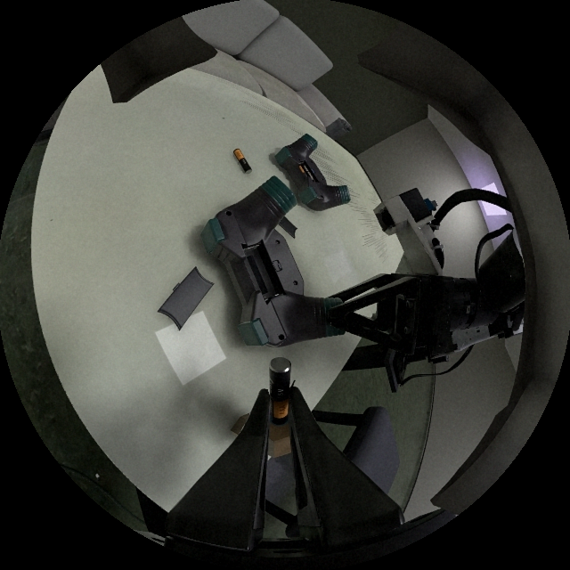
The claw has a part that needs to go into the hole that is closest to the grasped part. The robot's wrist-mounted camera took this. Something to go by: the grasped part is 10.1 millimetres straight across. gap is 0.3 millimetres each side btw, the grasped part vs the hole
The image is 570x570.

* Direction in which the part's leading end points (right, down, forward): [-0.03, 0.93, 0.37]
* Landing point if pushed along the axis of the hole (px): (278, 415)
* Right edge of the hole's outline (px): (288, 417)
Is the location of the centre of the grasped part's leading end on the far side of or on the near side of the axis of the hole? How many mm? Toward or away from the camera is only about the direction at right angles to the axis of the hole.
2 mm to the far side
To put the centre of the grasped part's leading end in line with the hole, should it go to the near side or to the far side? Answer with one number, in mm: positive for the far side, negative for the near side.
-2
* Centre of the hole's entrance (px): (279, 417)
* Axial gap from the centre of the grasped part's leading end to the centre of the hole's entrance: 1 mm
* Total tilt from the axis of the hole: 1°
